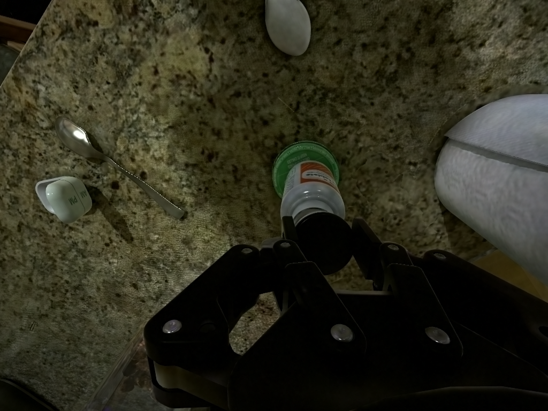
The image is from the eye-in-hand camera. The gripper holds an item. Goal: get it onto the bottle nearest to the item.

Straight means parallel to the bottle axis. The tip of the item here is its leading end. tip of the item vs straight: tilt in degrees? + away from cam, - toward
+18°
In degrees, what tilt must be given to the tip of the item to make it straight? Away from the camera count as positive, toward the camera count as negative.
-18°
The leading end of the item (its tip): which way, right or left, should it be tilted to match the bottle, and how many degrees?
Right, 8°
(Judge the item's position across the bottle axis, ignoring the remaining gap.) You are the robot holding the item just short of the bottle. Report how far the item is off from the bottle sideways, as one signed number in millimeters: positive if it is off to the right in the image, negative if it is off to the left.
+2.7 mm
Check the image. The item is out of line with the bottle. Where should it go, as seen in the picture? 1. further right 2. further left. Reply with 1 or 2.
2
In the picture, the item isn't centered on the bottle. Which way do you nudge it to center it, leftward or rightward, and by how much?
Leftward, 2.7 mm
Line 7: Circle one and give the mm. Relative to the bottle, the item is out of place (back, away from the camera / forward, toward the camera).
Back, away from the camera, 4.9 mm
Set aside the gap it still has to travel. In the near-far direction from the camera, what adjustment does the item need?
Move it nearer the camera.
